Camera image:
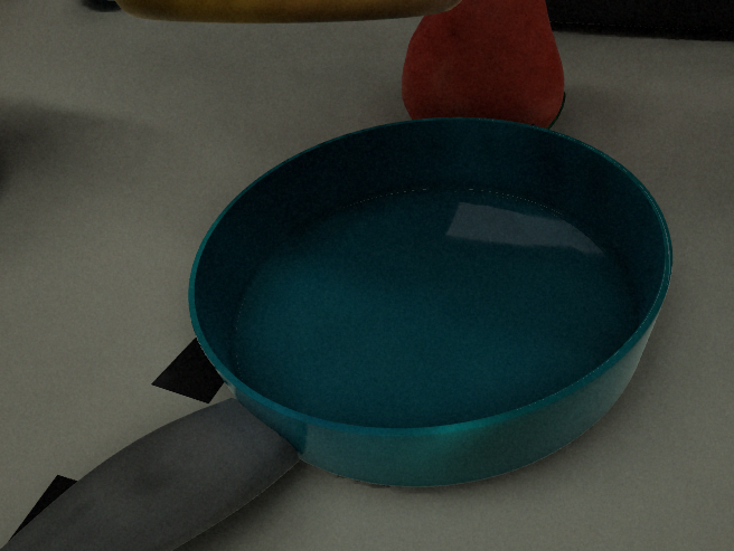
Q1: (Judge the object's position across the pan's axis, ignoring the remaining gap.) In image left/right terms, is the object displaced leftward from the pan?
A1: Yes

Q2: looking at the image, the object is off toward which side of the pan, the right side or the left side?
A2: the left side

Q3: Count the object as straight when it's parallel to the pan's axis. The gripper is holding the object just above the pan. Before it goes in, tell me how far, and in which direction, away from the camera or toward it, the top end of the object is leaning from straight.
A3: 16 degrees, away from the camera

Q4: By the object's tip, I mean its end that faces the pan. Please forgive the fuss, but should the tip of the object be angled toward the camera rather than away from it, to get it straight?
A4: No

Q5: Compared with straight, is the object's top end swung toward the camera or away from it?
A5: The top end is swung away from the camera.

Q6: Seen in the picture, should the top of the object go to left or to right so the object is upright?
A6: left

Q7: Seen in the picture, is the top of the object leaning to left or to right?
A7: right
